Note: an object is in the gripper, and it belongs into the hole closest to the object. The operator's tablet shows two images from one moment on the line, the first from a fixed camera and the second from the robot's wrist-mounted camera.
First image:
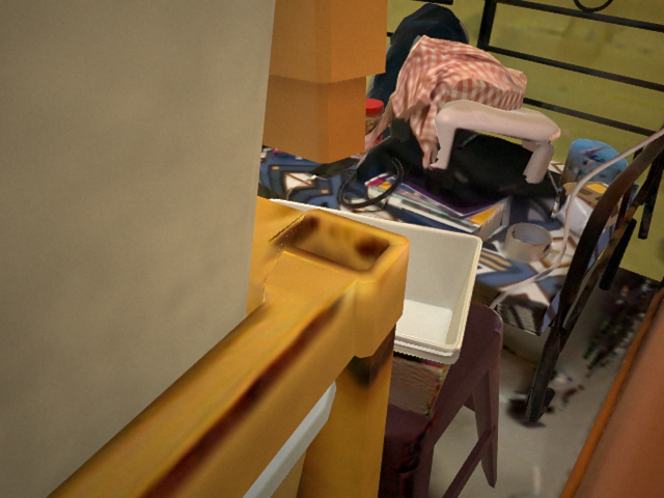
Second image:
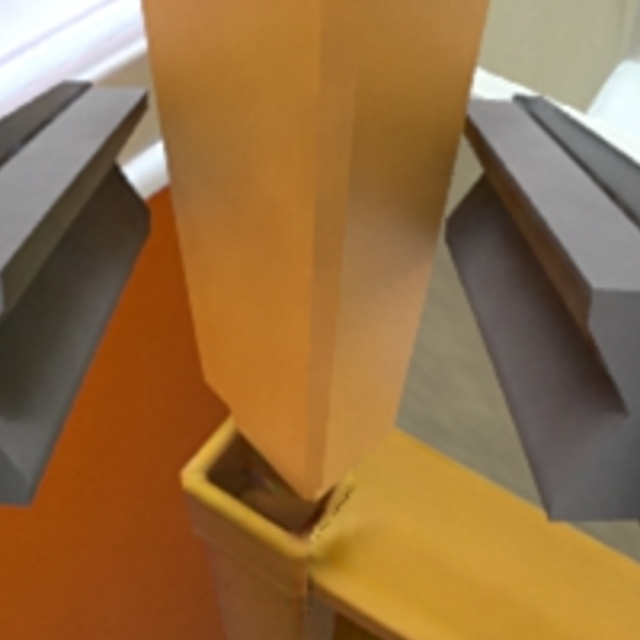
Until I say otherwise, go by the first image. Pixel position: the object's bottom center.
(312, 146)
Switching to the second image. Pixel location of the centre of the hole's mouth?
(267, 480)
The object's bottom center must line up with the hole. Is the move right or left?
Left
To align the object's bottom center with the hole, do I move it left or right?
Left
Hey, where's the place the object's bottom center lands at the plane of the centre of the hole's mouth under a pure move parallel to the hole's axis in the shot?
(296, 496)
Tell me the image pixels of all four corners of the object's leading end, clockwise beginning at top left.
(227, 417), (285, 372), (367, 457), (309, 505)
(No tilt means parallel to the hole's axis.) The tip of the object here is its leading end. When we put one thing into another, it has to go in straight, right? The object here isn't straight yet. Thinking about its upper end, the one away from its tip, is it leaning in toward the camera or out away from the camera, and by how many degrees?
In toward the camera, 7 degrees.
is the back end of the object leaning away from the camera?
no
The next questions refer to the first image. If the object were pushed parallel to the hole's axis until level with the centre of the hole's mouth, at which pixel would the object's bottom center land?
(314, 235)
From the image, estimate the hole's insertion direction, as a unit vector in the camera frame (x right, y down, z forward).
[0.00, 0.82, 0.58]
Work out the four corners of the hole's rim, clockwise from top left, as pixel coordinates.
(283, 242), (316, 216), (393, 242), (365, 273)
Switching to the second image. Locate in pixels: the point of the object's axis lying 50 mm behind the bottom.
(298, 317)
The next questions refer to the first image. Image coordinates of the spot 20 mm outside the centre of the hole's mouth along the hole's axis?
(339, 181)
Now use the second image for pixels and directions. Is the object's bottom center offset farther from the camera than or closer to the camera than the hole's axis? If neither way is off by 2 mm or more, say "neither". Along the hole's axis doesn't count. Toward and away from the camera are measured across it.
Closer
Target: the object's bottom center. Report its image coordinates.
(297, 437)
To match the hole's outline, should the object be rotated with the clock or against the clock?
against
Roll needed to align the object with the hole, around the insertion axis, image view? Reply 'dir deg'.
ccw 14
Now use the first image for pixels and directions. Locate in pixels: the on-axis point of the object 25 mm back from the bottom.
(309, 46)
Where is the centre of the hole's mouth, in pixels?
(338, 242)
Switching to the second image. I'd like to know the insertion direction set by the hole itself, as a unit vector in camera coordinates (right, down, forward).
[0.00, 0.63, 0.77]
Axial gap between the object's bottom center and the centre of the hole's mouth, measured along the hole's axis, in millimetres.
28 mm
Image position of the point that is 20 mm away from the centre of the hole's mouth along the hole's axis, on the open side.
(265, 439)
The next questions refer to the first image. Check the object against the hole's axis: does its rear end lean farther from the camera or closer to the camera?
Farther
